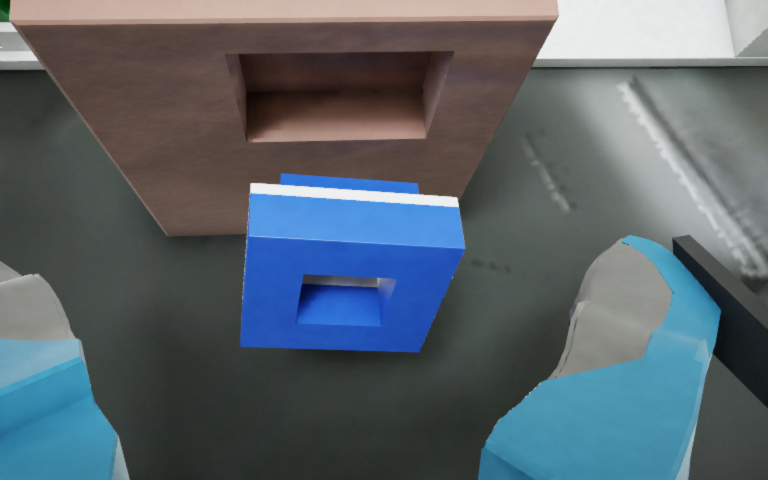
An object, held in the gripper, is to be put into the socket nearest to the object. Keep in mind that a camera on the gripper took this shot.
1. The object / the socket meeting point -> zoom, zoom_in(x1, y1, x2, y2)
zoom_in(80, 0, 530, 450)
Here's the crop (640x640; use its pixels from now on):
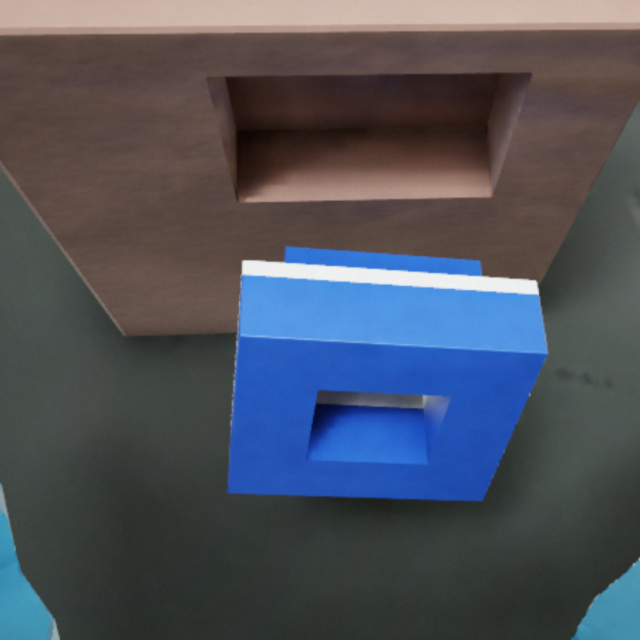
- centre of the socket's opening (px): (368, 144)
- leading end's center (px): (371, 313)
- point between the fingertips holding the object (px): (376, 416)
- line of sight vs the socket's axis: 65 degrees
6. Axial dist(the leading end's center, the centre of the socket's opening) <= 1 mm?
no
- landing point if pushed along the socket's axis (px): (366, 191)
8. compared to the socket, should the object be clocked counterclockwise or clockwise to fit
counterclockwise
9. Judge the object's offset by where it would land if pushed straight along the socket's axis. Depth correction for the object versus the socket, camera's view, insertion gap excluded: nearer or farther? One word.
nearer
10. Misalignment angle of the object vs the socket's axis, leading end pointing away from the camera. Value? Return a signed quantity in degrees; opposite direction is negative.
22
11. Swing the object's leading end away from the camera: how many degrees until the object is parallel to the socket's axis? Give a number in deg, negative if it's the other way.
-22
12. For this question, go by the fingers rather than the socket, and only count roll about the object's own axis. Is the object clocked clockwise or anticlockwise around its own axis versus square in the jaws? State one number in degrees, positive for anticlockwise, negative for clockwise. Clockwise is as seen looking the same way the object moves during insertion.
-9
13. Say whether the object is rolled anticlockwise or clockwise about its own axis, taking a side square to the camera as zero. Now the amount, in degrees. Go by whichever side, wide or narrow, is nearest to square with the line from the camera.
clockwise, 9 degrees
